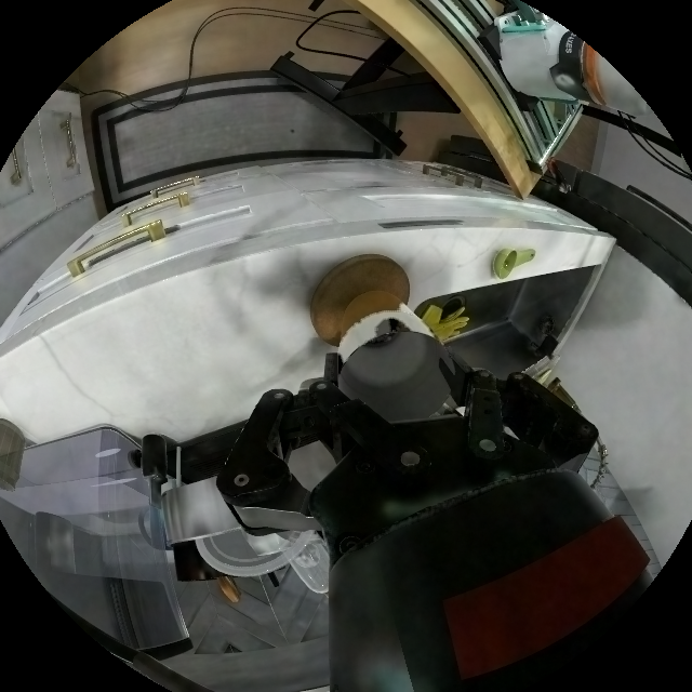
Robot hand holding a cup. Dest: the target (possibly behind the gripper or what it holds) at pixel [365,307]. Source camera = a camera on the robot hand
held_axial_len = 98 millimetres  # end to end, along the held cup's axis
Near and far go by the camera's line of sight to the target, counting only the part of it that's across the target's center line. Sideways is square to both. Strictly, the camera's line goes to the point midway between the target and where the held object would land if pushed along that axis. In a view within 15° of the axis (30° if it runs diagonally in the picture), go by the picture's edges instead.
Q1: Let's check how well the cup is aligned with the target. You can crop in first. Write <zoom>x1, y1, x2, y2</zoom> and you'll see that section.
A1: <zoom>250, 210, 470, 430</zoom>
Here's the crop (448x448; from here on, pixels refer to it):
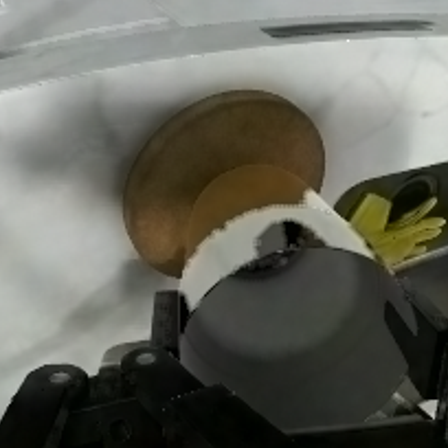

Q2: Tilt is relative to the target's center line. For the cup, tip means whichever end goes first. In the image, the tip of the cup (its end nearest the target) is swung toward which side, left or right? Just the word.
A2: right

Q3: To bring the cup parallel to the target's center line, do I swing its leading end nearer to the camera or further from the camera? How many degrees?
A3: nearer, 25°

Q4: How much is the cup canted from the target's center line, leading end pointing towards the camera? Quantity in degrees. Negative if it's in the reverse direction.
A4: -25
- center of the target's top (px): (234, 199)
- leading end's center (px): (253, 222)
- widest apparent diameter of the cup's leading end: 111 px
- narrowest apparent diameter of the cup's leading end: 101 px
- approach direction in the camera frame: [-0.39, -0.65, 0.65]
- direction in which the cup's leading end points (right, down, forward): [-0.04, -0.47, 0.88]
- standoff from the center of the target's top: 18.6 mm
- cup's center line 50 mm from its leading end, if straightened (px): (315, 301)
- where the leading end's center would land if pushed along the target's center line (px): (234, 198)
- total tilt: 26°
